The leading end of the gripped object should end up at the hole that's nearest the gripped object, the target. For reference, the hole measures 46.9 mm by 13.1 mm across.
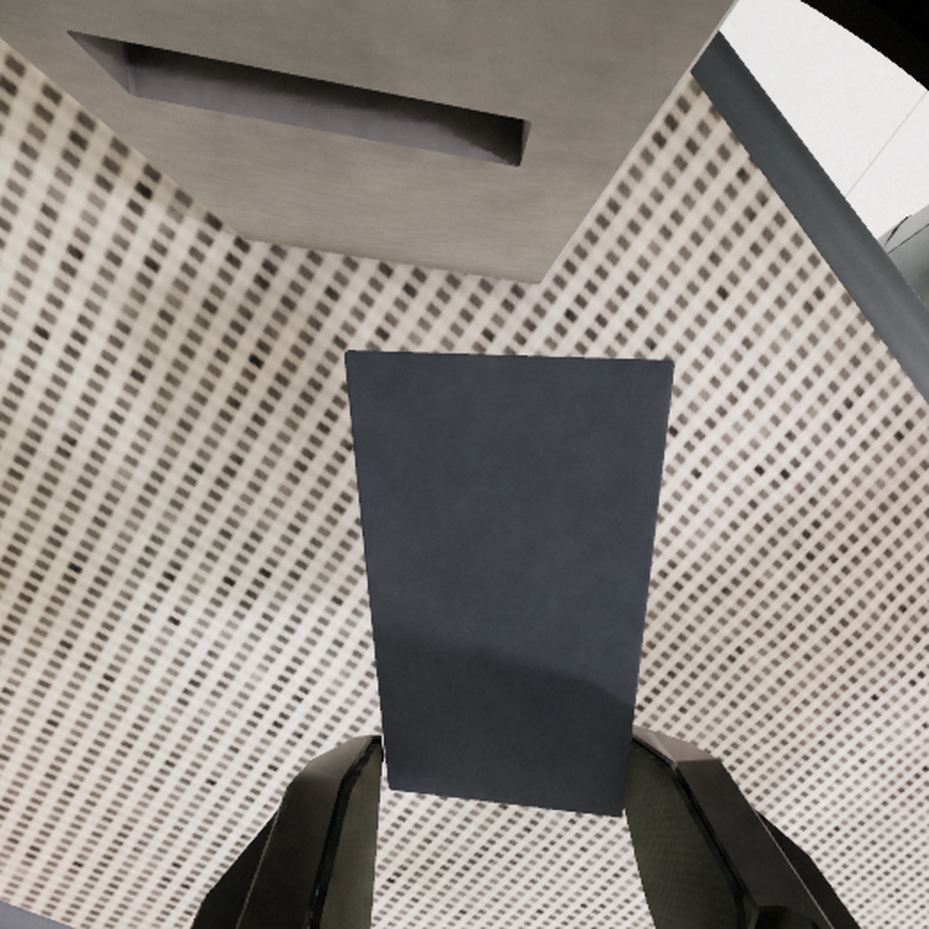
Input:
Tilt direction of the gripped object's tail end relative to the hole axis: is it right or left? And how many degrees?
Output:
right, 4.1°
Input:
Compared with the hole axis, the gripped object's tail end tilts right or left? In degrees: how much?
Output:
right, 4.1°
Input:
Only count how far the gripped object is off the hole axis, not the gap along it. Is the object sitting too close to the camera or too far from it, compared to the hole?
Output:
Too far
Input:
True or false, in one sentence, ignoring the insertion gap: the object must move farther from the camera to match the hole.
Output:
False, it must not move farther from the camera.
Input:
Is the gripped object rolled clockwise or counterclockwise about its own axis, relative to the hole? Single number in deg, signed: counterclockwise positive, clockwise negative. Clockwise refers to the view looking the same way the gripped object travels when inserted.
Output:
13.7
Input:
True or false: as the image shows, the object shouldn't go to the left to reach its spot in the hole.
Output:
False
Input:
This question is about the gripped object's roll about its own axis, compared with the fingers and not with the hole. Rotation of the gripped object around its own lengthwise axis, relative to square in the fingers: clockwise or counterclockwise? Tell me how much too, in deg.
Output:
counterclockwise, 13.3°
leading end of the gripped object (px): (510, 358)
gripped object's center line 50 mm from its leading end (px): (502, 674)
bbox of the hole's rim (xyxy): [63, 29, 532, 167]
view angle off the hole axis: 71.8°
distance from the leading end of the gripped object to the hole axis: 24.8 mm
